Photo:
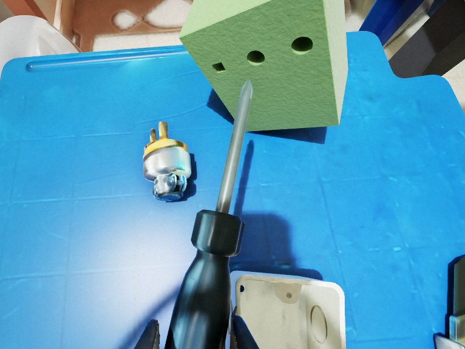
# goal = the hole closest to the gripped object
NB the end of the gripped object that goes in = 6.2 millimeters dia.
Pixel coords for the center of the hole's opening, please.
x=255, y=58

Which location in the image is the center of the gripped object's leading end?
x=249, y=80

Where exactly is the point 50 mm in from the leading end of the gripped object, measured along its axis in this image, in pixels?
x=229, y=174

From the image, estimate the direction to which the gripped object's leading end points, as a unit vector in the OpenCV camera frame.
[0.22, -0.96, 0.18]

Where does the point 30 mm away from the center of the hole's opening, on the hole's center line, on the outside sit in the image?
x=242, y=102

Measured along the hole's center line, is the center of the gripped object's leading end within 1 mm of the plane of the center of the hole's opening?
no

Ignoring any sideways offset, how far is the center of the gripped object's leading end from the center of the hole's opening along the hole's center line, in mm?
22 mm

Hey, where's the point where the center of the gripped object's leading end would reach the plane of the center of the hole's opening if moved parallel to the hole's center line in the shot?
x=258, y=47

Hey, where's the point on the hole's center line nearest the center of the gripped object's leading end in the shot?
x=246, y=89

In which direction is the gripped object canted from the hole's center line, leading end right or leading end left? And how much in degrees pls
left, 4.5 deg

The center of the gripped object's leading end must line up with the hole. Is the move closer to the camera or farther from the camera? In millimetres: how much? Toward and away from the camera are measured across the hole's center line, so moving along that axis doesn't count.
farther, 7 mm

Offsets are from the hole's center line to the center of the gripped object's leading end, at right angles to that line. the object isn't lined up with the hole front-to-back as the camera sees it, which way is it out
forward, toward the camera

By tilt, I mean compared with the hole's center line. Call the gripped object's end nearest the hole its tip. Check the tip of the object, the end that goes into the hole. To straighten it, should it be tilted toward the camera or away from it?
Away from it

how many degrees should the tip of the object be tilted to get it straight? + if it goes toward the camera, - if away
-5.1°
